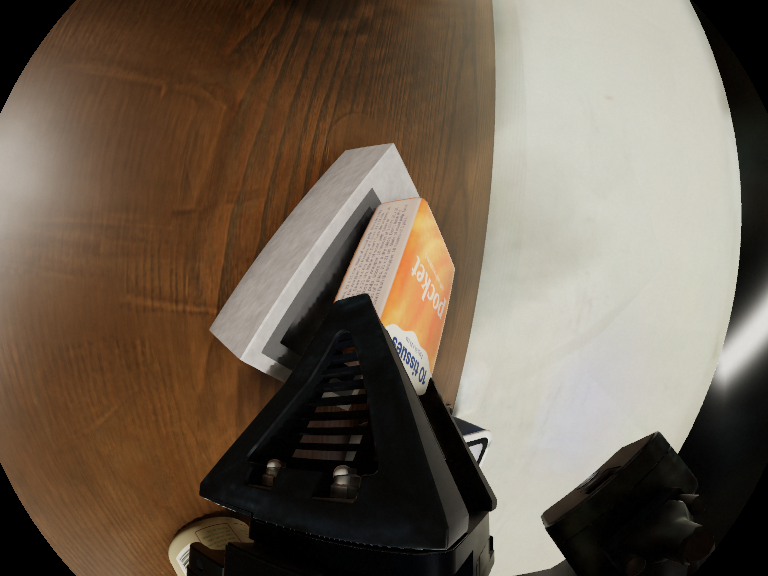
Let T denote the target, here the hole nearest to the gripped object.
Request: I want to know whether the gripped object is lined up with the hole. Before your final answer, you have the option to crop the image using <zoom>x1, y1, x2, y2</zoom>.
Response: <zoom>160, 100, 510, 450</zoom>
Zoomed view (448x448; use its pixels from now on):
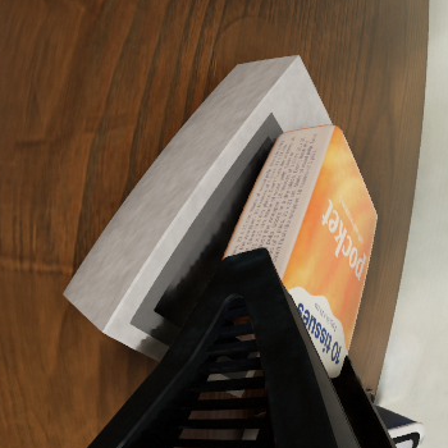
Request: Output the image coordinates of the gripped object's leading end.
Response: x=274, y=253
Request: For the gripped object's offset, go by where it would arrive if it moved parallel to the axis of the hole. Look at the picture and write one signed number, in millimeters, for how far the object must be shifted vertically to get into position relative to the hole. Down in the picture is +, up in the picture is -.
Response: +4 mm
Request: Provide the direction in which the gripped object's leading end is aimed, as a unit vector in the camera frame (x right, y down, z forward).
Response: [-0.86, -0.01, 0.51]
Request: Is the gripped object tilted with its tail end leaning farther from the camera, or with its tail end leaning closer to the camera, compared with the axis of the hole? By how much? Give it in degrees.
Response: 4° farther
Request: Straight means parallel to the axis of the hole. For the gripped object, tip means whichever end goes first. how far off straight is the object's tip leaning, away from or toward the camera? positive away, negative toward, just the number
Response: -4°
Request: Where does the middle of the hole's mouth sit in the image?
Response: x=253, y=257
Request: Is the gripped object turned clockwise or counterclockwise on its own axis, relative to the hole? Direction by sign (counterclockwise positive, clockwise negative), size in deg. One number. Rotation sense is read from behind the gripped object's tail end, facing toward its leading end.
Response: 0
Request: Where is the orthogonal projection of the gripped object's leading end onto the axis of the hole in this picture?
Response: x=273, y=263
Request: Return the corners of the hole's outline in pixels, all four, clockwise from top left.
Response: x=268, y=135, x=321, y=221, x=243, y=365, x=152, y=311
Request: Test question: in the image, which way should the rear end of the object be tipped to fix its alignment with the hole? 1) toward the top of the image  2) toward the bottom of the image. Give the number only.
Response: 2
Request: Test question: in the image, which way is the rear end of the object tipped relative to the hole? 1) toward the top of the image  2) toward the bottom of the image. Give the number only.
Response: 1
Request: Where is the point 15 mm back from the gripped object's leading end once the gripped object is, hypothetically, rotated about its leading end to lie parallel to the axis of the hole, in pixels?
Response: x=308, y=262
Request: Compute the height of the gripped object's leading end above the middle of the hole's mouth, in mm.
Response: 10
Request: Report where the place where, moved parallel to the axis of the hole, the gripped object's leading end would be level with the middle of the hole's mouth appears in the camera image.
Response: x=255, y=248
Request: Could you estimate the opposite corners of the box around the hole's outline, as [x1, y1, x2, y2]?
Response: [152, 135, 321, 365]
